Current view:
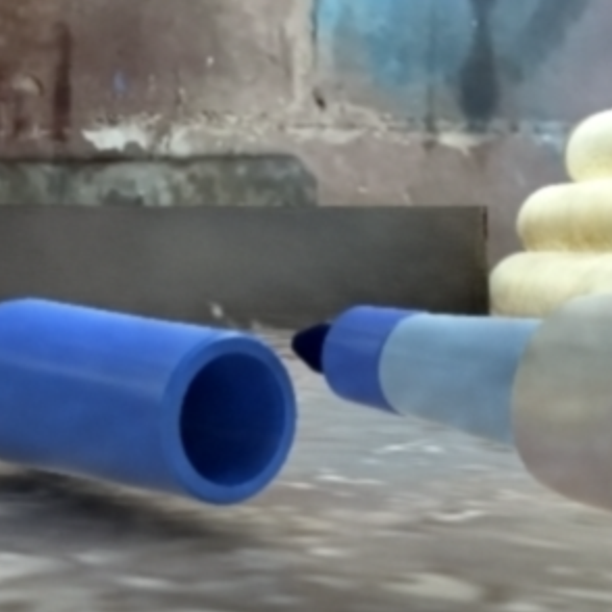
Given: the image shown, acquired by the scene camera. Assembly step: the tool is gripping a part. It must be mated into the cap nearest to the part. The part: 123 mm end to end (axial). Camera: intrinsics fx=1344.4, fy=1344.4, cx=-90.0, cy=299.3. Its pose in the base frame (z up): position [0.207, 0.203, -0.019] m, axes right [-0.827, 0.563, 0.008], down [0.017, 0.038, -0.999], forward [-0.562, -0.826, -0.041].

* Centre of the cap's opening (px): [233, 419]
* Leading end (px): [297, 343]
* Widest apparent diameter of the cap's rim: 134 px
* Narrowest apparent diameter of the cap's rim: 103 px
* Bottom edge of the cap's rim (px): [224, 486]
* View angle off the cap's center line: 41 degrees
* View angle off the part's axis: 42 degrees
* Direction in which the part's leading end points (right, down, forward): [-0.42, -0.10, 0.90]
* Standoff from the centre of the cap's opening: 3.5 mm
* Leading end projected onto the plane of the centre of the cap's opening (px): [268, 340]
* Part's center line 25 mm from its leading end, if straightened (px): [562, 368]
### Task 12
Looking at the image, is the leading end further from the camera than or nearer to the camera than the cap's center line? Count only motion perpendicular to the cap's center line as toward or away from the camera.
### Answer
Further
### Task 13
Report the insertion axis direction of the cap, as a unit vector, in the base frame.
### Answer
[-0.13, -0.99, 0.00]
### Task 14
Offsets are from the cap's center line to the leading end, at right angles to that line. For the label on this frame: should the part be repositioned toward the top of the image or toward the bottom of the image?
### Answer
Bottom
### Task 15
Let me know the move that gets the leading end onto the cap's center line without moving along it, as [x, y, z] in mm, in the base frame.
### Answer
[3.7, -0.5, -6.6]
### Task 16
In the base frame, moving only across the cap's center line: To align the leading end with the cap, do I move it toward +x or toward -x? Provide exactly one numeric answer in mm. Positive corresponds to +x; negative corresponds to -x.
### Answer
3.7
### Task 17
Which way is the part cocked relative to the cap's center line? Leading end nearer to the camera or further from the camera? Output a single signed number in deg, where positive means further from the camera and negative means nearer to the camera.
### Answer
1
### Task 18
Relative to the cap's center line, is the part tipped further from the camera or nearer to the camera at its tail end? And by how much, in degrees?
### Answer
Nearer, 1 degree
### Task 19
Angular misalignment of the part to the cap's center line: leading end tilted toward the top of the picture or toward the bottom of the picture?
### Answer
Up
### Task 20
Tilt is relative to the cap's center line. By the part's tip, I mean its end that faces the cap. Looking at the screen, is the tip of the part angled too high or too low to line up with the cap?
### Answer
Too high
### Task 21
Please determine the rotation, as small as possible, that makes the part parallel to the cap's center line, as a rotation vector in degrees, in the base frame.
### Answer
[3, 0, 2]
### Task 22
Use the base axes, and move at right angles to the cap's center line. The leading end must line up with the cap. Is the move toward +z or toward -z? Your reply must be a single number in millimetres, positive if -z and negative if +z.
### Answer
6.6
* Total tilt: 4 degrees
